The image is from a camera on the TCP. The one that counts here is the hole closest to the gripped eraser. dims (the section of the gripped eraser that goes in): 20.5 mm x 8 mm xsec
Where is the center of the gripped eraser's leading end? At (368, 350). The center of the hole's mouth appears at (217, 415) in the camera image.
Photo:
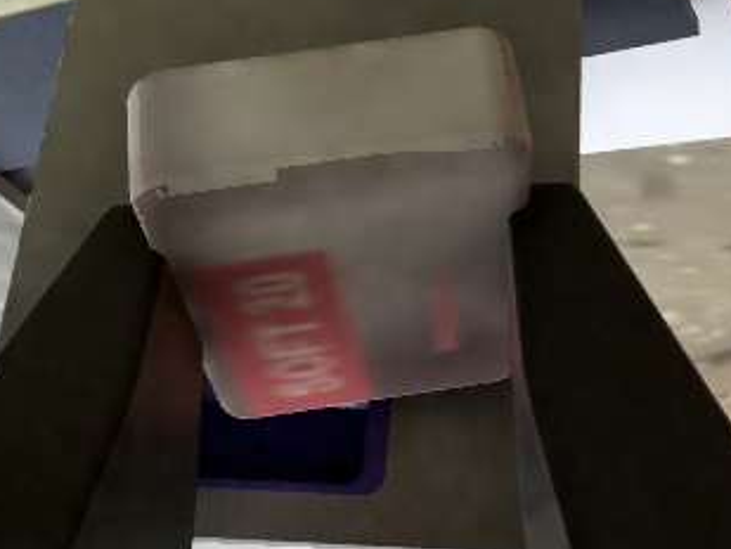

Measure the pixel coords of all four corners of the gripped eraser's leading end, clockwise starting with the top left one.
(219, 318), (502, 276), (522, 382), (226, 428)
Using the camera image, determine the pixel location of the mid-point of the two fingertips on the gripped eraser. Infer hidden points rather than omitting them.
(372, 218)
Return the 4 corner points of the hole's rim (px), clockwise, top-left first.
(82, 349), (371, 363), (360, 485), (58, 470)
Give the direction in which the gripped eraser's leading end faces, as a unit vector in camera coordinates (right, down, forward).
[0.02, 0.57, 0.82]
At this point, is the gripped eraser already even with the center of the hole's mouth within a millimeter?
no
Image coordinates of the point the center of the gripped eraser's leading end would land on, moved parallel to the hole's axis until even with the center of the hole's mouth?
(374, 384)
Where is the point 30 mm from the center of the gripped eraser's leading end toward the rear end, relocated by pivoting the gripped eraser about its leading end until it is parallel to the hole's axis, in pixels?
(335, 143)
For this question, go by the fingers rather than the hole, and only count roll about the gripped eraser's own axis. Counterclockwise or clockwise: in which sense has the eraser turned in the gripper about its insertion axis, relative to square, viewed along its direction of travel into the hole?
Counterclockwise
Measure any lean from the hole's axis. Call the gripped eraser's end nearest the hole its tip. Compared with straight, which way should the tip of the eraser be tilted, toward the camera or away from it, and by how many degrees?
Away from the camera, 2.8°
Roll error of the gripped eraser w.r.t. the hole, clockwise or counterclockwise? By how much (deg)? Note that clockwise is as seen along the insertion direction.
counterclockwise, 11.6 deg
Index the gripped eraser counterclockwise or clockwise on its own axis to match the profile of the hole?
clockwise
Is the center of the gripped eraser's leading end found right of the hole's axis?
yes
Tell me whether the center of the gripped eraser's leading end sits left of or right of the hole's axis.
right
